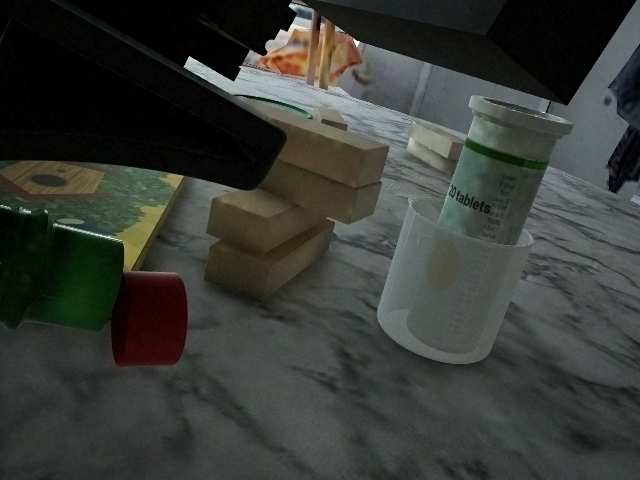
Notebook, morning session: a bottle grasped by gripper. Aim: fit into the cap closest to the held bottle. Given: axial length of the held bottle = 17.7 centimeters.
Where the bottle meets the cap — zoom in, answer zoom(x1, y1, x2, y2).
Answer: zoom(0, 110, 320, 430)
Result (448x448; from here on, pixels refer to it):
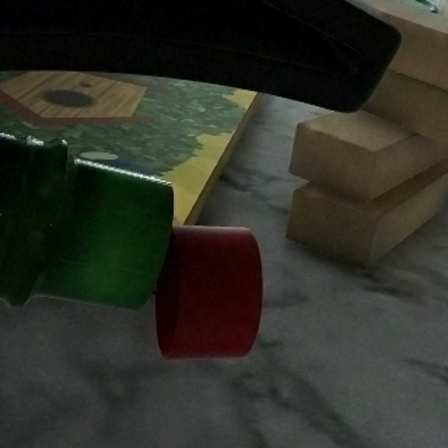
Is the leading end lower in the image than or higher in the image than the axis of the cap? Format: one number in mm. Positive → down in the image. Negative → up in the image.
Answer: -8.0
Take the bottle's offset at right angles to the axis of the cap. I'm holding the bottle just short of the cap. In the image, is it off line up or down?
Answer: up
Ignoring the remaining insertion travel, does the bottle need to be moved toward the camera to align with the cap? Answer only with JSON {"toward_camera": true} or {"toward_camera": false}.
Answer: {"toward_camera": false}
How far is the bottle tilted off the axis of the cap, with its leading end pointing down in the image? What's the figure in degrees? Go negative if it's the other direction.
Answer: 10
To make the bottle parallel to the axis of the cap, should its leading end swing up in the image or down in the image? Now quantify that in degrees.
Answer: up, 10°
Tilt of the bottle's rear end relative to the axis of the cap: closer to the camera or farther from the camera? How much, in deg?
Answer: closer, 6°
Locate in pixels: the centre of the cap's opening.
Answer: (167, 292)
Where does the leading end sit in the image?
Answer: (149, 244)
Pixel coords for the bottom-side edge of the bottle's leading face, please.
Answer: (134, 311)
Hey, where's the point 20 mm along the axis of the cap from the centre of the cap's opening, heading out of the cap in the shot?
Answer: (39, 292)
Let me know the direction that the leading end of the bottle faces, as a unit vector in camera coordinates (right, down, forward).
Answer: [0.81, 0.24, 0.53]
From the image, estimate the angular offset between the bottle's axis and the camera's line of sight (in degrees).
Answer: 76°
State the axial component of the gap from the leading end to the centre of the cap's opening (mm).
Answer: 4.1 mm
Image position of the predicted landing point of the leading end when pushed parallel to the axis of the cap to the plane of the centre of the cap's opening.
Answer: (174, 245)
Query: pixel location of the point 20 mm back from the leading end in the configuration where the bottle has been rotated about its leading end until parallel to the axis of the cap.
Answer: (15, 242)
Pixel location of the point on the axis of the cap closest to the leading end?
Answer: (142, 292)
